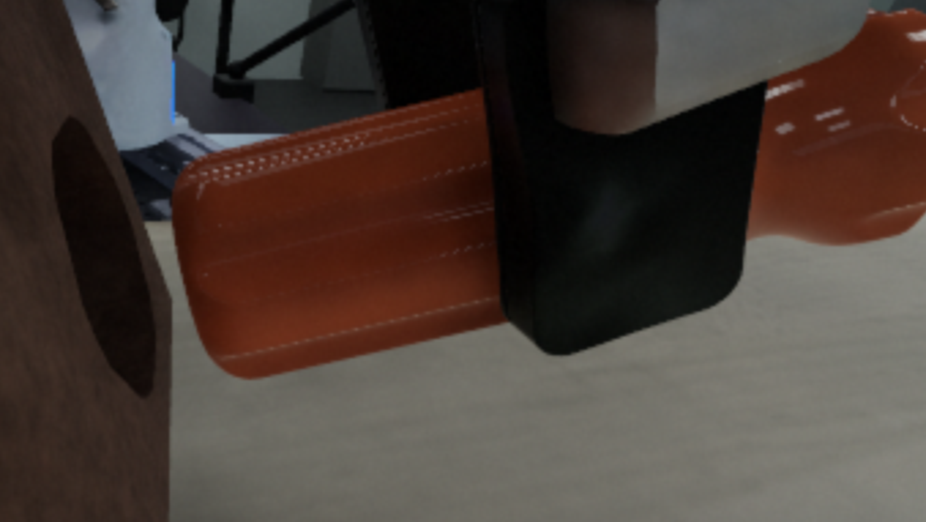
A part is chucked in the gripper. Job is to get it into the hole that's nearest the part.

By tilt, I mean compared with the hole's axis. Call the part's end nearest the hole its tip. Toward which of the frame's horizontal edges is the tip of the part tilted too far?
Toward the top edge
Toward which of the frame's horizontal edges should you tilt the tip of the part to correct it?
Toward the bottom edge
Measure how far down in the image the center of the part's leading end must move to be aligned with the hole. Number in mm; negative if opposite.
-5
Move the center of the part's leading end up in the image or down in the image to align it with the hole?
Up
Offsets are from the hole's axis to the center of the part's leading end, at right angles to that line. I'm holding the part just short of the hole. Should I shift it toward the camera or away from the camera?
I should shift it toward the camera.
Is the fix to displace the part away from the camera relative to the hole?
No
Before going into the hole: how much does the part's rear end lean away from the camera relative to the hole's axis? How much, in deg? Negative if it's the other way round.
1
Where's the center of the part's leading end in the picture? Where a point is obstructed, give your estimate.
x=189, y=276
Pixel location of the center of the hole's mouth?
x=112, y=256
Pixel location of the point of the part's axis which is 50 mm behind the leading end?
x=574, y=186
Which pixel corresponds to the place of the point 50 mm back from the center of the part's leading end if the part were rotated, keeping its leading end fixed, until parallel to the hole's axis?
x=576, y=174
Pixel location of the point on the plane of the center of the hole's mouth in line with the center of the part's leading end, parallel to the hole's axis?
x=131, y=292
